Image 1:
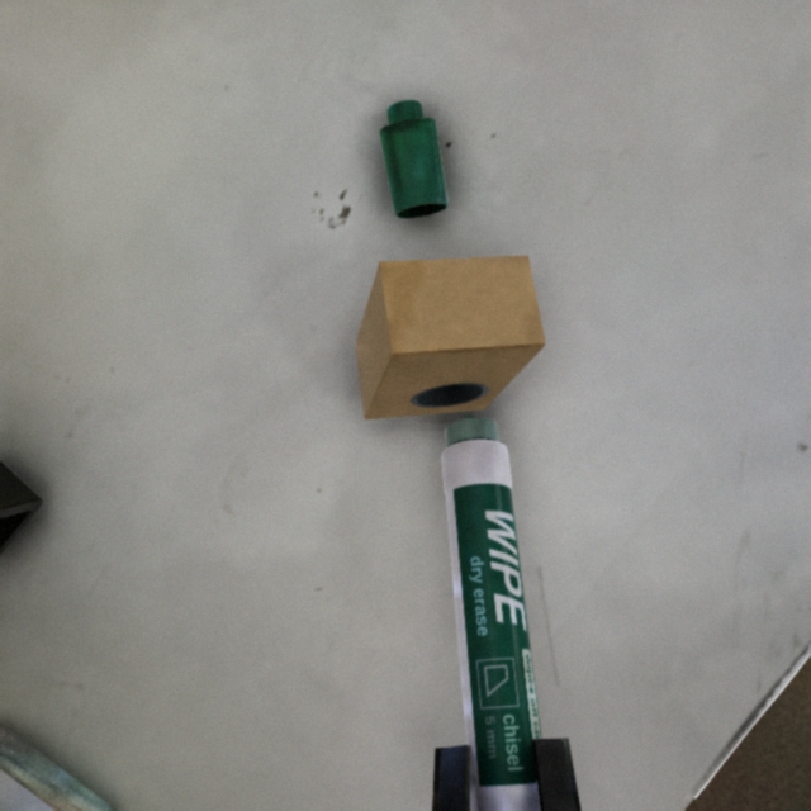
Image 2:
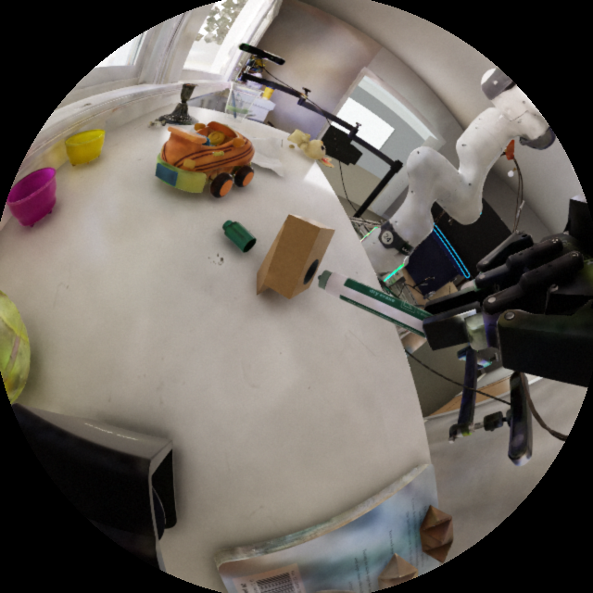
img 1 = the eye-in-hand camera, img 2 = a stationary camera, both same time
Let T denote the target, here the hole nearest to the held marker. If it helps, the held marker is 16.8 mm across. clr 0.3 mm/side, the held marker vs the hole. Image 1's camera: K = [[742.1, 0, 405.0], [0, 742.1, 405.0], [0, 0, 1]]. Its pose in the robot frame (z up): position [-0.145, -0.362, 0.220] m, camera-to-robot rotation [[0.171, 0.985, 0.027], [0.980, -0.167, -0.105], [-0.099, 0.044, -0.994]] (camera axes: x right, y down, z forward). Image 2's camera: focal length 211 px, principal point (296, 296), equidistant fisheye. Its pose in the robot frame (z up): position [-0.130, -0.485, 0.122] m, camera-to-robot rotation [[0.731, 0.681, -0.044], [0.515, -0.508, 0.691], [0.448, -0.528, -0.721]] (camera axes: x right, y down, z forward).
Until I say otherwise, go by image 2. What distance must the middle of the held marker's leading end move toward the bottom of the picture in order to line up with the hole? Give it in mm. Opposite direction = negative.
-0.6

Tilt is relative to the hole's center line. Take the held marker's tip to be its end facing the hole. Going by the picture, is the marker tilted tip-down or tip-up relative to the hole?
tip-down

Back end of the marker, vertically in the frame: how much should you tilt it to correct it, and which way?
6°, down

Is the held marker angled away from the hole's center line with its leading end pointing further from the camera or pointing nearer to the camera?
further

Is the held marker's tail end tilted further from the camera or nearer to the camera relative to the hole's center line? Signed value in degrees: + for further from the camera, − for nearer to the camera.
-8

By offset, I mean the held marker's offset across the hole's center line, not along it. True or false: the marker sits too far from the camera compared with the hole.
True

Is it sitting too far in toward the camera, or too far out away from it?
Too far out away from it

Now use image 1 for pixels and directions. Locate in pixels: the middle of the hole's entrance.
(449, 395)

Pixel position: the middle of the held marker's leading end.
(469, 414)

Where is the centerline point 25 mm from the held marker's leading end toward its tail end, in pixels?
(479, 508)

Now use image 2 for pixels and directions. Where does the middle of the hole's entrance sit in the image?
(311, 272)

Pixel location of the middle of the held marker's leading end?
(318, 276)

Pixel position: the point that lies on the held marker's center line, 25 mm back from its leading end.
(349, 290)

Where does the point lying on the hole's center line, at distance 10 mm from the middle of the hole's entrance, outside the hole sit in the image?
(323, 278)

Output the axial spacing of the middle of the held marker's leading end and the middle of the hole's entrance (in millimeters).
4.7

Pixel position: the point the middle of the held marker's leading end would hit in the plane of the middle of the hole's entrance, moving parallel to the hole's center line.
(312, 273)

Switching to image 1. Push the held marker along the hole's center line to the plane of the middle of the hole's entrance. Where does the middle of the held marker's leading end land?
(466, 397)
